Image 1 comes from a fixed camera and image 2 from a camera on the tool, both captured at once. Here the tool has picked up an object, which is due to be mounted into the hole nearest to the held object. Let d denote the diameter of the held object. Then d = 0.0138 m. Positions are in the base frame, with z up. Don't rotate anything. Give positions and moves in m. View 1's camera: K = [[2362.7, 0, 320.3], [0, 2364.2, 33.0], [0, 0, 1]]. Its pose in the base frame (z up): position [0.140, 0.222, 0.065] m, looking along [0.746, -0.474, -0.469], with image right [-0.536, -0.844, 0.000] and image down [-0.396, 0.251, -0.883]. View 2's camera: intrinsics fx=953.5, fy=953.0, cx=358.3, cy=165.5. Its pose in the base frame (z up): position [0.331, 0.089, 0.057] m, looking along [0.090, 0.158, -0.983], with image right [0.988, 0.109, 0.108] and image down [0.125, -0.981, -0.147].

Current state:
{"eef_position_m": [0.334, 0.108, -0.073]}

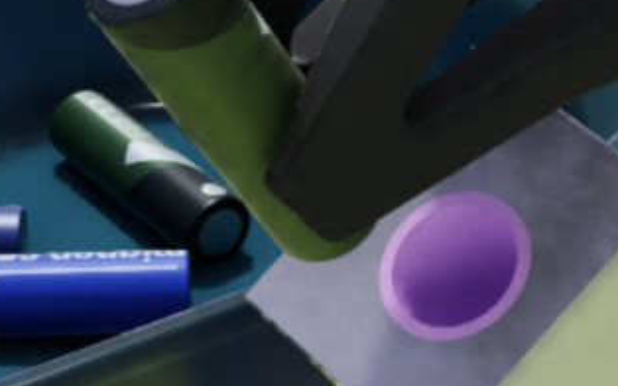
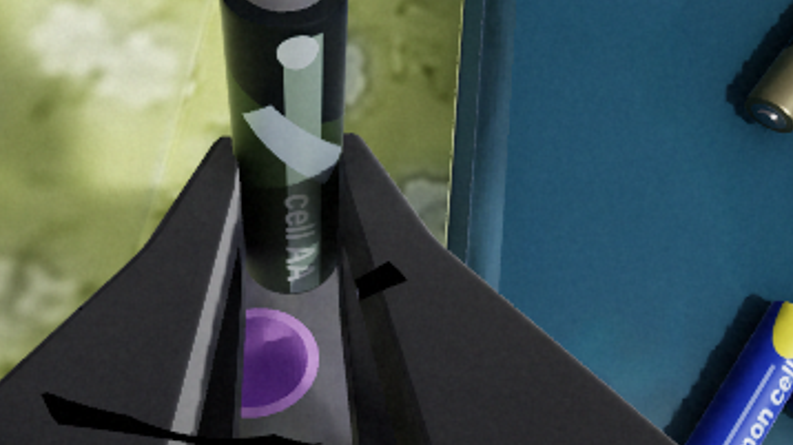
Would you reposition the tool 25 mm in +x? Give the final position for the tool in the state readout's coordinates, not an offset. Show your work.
Now at [0.334, 0.108, -0.073]
Move by [0.025, 0.000, 0.000]
x: 0.334 + 0.025 = 0.359
y: 0.108 + 0.000 = 0.108
z: -0.073 + 0.000 = -0.073
Final answer: [0.359, 0.108, -0.073]
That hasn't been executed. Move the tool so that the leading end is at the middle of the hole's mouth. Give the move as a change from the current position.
[-0.003, -0.015, -0.010]
